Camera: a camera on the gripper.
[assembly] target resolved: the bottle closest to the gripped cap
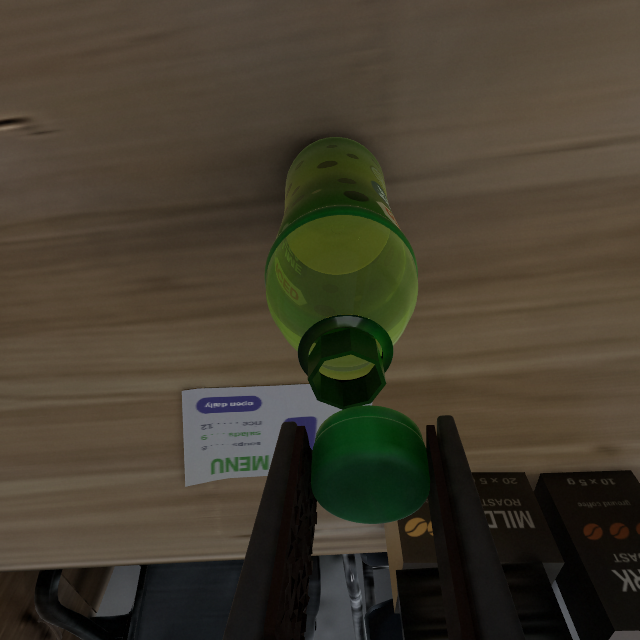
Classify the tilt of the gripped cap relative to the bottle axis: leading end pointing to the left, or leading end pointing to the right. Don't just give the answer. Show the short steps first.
Leading end at (368, 443)
10 mm back along its center line: (369, 474)
If it were straight, that would be at (371, 474)
The difference has a component of 2.1 px to the left
At about 3.96 px/mm, that's 2.1 / 3.96 = 0.5 mm
Its back end leans asin(0.5 / 10) = 3° that way, so its leading end points to the right
Answer: right

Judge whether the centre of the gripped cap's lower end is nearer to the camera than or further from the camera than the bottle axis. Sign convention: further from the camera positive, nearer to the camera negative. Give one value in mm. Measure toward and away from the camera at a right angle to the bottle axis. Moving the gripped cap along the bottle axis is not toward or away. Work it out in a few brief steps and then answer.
Leading end at (368, 443), bottle at (346, 381)
Gap along the axis ≈ 23.1 mm
Pushed straight on, it lands at (362, 385)
Its miss has a component of 4.7 px further from the camera
Scale that way ≈ 2.36 px/mm
Offset = 4.7 / 2.36 = 2.0 mm
Answer: 2.0
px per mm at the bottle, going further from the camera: 2.4
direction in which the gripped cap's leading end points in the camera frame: [0.06, -0.56, 0.82]
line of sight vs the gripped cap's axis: 50°
